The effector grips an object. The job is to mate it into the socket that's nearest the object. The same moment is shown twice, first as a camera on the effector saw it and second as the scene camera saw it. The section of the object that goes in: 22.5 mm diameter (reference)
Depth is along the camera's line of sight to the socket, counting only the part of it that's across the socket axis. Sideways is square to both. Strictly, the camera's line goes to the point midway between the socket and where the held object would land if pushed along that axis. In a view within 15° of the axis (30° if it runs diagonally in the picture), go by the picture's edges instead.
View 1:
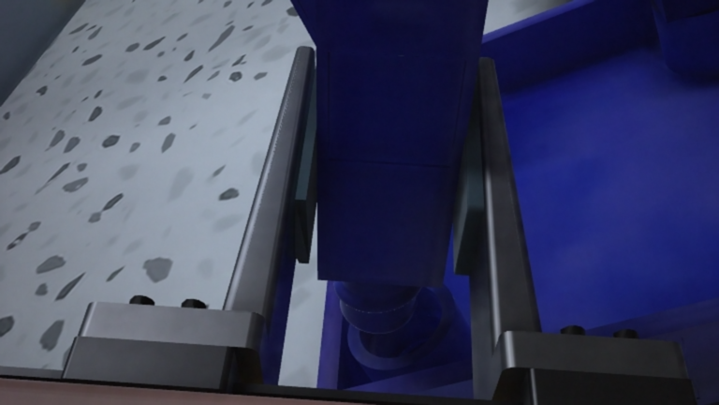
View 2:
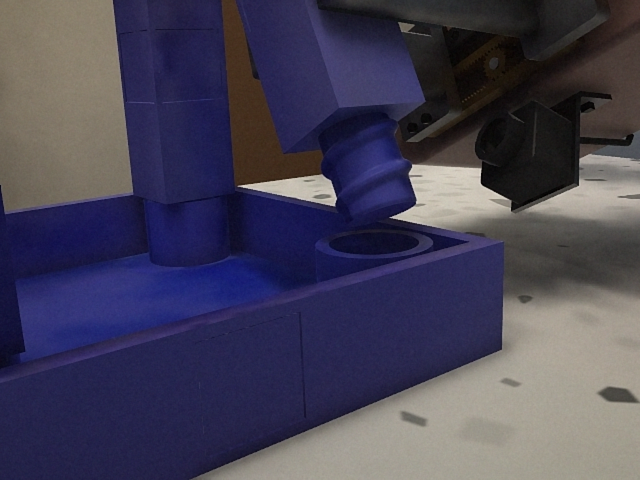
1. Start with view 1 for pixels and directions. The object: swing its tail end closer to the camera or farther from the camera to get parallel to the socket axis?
Farther
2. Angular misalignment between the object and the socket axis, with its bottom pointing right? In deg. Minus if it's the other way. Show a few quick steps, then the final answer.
Bottom at (377, 305)
50 mm back along its center line: (387, 164)
If it were straight, that would be at (290, 174)
The difference has a component of 85.5 px right
At about 4.27 px/mm, that's 85.5 / 4.27 = 20.0 mm
Its tail end leans asin(20.0 / 50) = 24° that way, so its bottom points left
So: -24
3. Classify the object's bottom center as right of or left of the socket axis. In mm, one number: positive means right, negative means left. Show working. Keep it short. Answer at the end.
Bottom at (377, 305), socket at (399, 320)
Gap along the axis ≈ 8.5 mm
Pushed straight in, it lands at (389, 324)
Its miss has a component of 10.7 px left
Scale that way ≈ 3.56 px/mm
Offset = 10.7 / 3.56 = 3.0 mm
So: -3.0
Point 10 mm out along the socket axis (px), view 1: (385, 298)
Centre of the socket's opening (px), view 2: (373, 242)
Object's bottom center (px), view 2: (381, 214)
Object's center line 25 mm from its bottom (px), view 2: (353, 129)
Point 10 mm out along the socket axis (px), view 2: (372, 207)
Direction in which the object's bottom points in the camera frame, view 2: [0.30, 0.94, -0.15]
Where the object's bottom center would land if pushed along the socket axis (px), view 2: (382, 244)
